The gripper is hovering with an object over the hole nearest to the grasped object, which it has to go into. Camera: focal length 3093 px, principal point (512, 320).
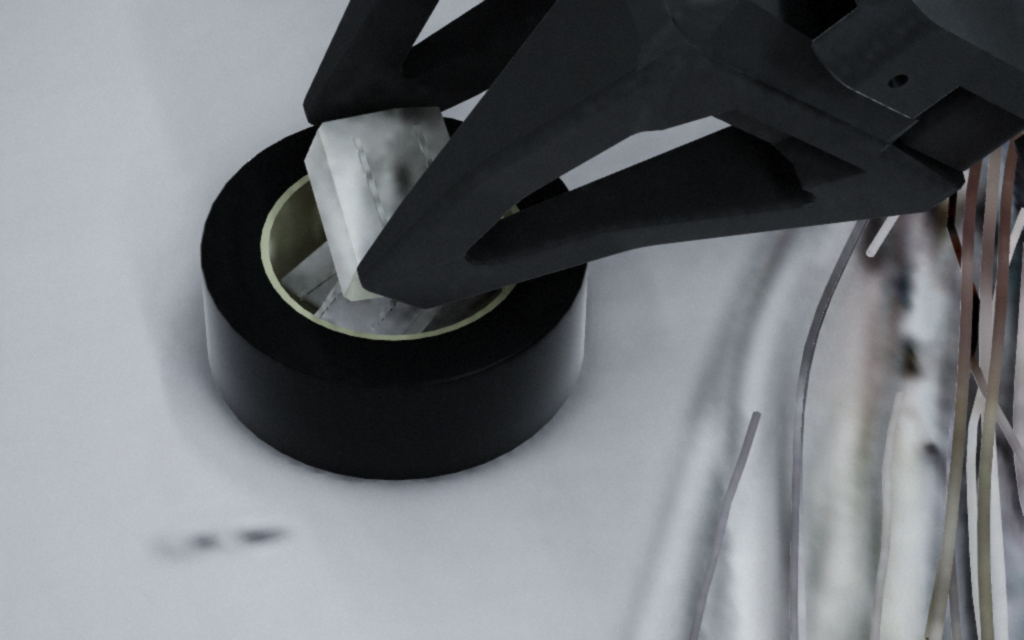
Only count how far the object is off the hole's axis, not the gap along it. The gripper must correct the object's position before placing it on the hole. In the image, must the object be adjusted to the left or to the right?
To the right

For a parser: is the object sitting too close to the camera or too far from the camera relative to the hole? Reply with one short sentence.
It is too close to the camera.

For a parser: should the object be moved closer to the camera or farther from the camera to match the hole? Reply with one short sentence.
It should be moved farther from the camera.

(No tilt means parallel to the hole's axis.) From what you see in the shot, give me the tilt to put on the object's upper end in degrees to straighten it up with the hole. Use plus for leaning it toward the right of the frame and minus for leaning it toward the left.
-17°

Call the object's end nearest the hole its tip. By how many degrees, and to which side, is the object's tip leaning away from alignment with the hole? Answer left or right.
17 degrees, left

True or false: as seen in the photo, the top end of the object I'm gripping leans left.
False

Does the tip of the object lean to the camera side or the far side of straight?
It leans to the far side, by 7°.

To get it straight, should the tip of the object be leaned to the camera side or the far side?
Lean it 7° to the camera side.

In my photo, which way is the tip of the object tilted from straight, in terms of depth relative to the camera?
Away from the camera
